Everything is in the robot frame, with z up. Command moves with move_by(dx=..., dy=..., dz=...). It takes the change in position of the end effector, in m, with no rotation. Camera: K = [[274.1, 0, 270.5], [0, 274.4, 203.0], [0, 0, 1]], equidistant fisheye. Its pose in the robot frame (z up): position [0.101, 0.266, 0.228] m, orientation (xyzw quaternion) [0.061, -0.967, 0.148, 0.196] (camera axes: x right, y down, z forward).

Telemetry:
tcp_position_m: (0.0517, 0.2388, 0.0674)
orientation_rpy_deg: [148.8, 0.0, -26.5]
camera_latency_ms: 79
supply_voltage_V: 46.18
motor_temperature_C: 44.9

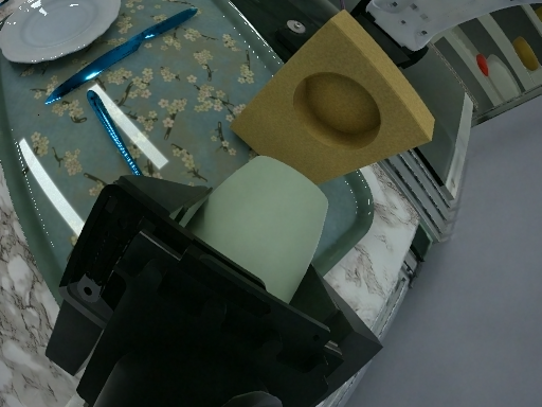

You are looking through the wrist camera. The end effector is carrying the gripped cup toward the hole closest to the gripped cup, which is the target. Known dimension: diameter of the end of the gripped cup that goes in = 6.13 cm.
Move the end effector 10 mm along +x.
move_by(dx=0.0100, dy=0.0000, dz=0.0000)
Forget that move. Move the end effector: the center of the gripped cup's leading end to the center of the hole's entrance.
move_by(dx=-0.0259, dy=-0.0514, dz=0.0096)
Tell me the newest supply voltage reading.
46.18 V
